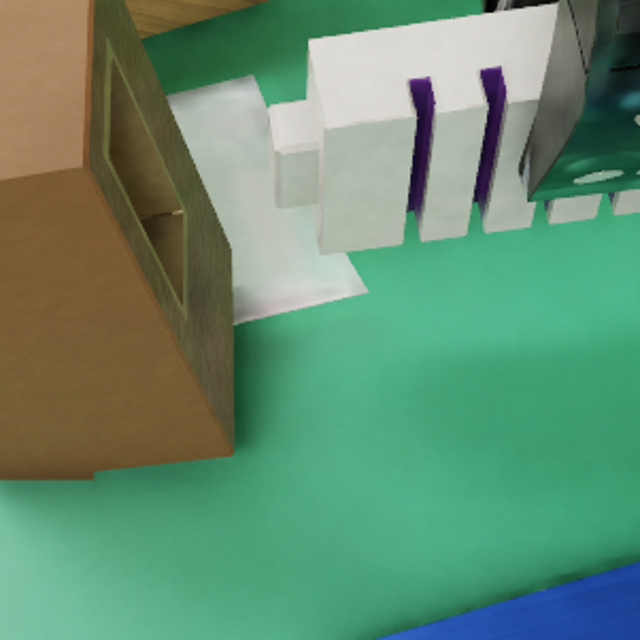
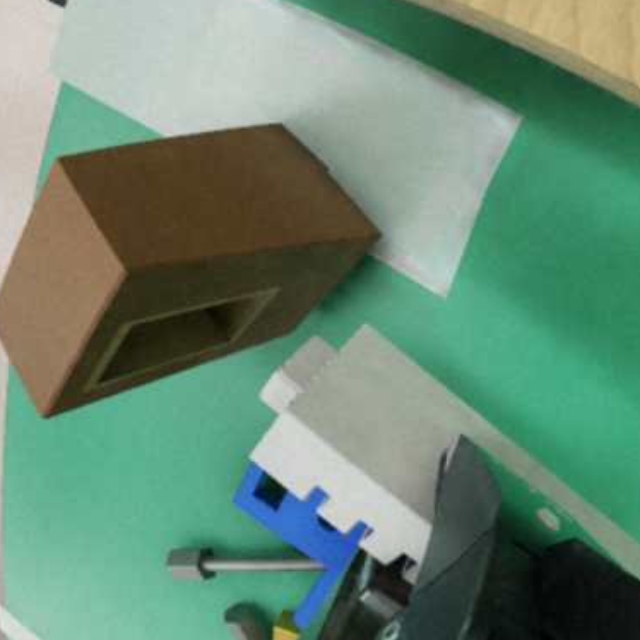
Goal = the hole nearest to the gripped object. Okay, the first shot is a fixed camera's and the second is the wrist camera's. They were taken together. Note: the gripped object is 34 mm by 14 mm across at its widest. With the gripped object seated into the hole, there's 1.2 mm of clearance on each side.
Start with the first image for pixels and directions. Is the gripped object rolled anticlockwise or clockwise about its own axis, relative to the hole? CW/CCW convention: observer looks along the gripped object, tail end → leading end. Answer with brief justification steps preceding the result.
Across its leading end, its midline runs from (267, 134) to (276, 183)
Matched to the hole, that would run from (267, 135) to (276, 181)
So it's rolled about 5° anticlockwise
Answer: anticlockwise
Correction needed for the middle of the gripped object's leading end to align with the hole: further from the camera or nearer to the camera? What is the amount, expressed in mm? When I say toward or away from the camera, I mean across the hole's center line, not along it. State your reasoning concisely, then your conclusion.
The first image: leading end at (271, 158), hole at (148, 186)
The second image: leading end at (287, 364), hole at (188, 334)
Let g be the gap along the axis, d the offset away from the first image's camera, and s the offset downward in the first image
s ≈ -1.1 mm
In the first image it looks 17.2 mm out along the axis: 0.97 g + 0.22 d = 17.2
In the second image it looks 11.3 mm across the axis (right is positive): 0.98 d - 0.18 s = 11.3
Solving: g = 15.2 mm, d = 11.3 mm
Answer: 11.3 mm nearer
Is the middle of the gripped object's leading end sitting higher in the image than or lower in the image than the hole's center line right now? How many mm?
1.1 mm higher
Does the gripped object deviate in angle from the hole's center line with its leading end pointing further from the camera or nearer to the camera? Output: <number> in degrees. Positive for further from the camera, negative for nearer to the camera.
-13
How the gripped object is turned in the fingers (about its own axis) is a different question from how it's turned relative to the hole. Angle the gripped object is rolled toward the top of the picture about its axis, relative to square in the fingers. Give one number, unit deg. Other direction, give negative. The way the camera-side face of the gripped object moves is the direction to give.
-8
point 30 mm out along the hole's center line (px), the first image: (372, 150)
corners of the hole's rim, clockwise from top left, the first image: (111, 54), (183, 211), (182, 307), (108, 158)
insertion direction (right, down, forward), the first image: [-0.94, 0.12, 0.33]
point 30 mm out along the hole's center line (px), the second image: (287, 468)
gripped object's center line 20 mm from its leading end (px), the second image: (373, 434)
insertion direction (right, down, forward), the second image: [-0.63, -0.76, 0.19]
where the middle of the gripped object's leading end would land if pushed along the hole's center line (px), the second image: (239, 301)
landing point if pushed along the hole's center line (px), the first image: (165, 175)
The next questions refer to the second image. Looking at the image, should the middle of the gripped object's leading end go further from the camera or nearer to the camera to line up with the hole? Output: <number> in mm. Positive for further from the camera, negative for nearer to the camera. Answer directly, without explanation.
-1.6
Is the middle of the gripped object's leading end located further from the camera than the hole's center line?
yes
